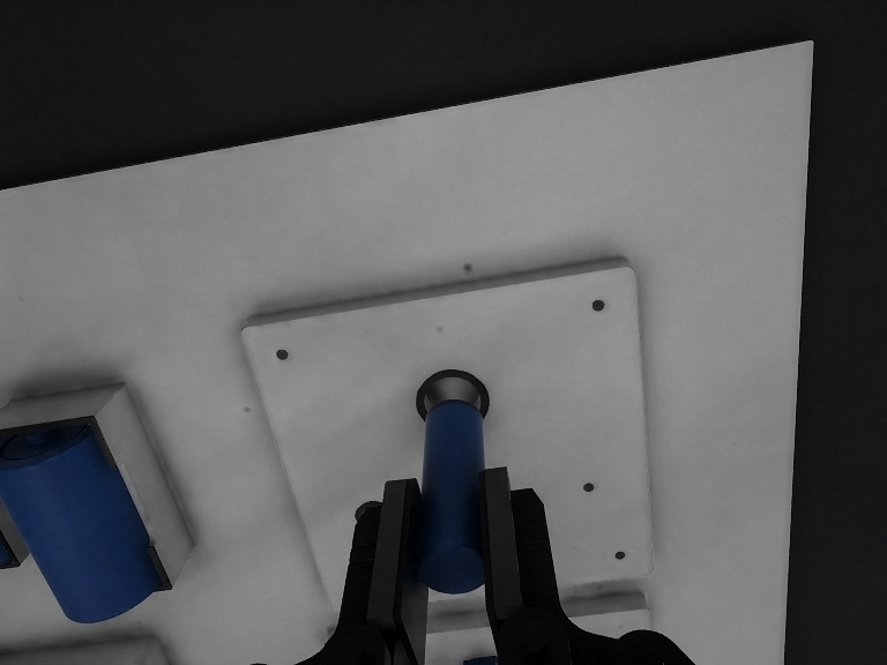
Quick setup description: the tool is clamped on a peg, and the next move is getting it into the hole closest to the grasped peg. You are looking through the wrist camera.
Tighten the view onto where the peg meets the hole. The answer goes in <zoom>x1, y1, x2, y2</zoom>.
<zoom>320, 290, 620, 590</zoom>
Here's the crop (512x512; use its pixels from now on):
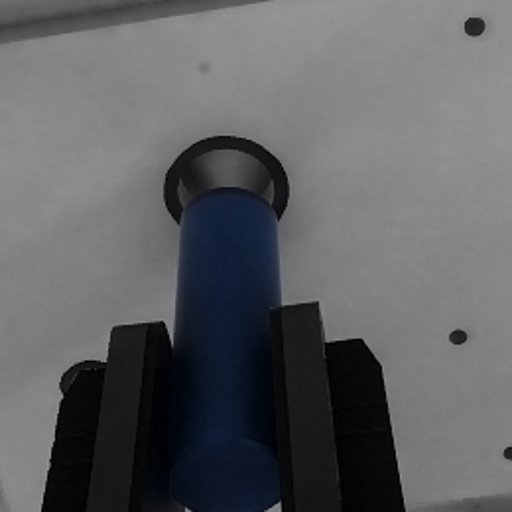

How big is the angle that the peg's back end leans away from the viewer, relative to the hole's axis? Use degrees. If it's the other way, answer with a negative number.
9

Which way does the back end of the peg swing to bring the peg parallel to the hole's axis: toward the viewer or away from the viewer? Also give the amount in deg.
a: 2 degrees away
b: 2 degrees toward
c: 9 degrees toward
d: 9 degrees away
c

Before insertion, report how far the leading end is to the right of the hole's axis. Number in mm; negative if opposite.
0.5

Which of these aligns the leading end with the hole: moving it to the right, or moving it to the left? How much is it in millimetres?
left, 0.5 mm

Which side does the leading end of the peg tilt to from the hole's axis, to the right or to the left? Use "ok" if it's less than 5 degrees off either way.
ok
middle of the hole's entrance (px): x=226, y=191
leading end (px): x=228, y=223
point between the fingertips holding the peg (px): x=227, y=397
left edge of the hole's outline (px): x=177, y=191
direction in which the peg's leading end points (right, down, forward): [0.02, -0.54, 0.84]
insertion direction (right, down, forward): [0.02, -0.41, 0.91]
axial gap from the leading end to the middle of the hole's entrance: 10.9 mm
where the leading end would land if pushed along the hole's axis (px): x=229, y=189
